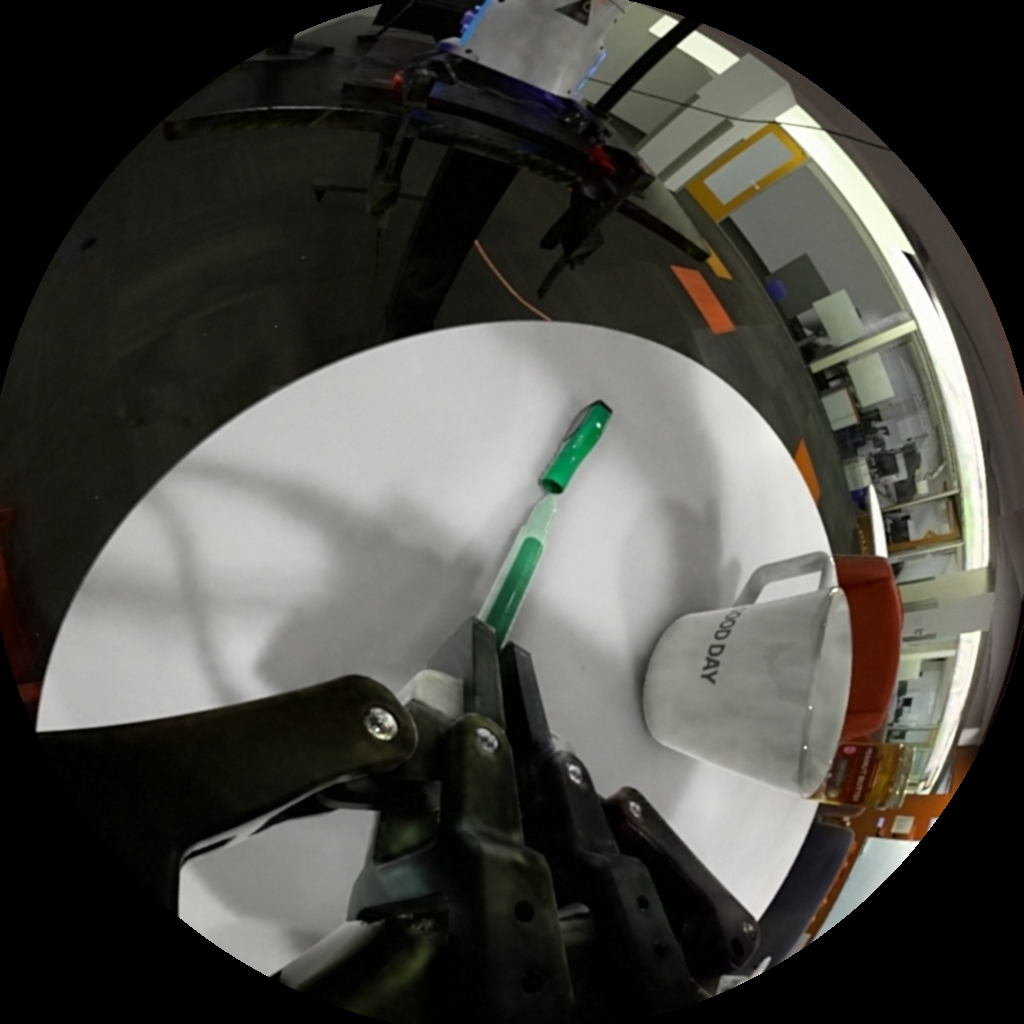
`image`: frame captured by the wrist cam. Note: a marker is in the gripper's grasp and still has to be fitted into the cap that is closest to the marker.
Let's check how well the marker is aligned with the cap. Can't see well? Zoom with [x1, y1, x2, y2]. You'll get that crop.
[490, 460, 590, 560]
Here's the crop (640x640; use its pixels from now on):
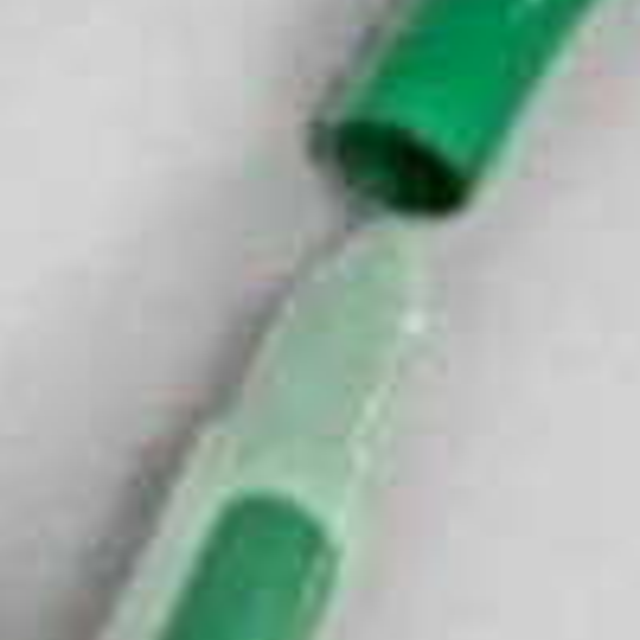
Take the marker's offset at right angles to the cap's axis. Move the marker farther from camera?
Yes
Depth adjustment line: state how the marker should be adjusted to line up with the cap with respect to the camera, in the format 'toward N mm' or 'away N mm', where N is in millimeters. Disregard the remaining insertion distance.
away 2.1 mm
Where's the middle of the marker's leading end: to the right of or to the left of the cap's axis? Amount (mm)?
right, 1.4 mm
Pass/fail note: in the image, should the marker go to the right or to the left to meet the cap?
To the left
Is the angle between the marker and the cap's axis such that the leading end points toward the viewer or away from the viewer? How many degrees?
away, 14°
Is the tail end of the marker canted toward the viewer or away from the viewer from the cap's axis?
toward
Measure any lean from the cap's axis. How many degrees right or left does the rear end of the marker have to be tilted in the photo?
5° left.
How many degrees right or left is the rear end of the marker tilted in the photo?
5° right.
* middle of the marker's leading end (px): (419, 176)
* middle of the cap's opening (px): (398, 169)
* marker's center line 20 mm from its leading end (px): (316, 410)
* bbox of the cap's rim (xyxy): [334, 120, 462, 216]
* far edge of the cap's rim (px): (380, 200)
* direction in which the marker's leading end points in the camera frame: [0.37, -0.70, 0.61]
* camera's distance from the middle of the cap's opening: 14.6 cm
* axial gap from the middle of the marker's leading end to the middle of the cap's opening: 0.9 mm
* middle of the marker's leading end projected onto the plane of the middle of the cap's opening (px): (425, 165)
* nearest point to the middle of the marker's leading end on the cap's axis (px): (391, 180)
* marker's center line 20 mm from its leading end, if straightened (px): (269, 434)
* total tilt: 15°
